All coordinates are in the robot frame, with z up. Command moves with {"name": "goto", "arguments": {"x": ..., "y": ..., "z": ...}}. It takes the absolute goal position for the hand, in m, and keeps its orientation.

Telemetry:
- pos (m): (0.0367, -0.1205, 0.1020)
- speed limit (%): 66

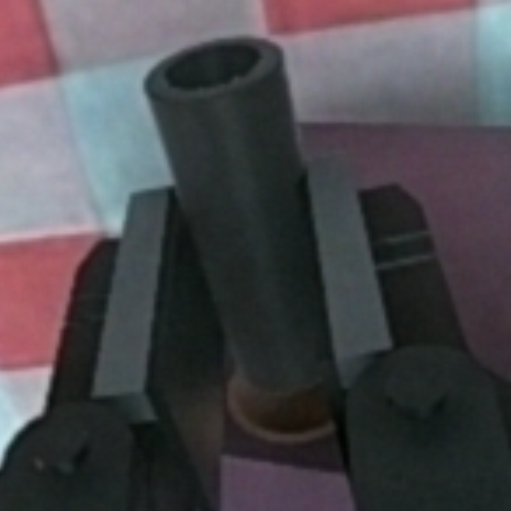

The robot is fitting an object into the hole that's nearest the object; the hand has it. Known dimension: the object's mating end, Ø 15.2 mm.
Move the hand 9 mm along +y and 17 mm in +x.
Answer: {"name": "goto", "arguments": {"x": 0.0537, "y": -0.1115, "z": 0.1020}}
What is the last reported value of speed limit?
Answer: 66%
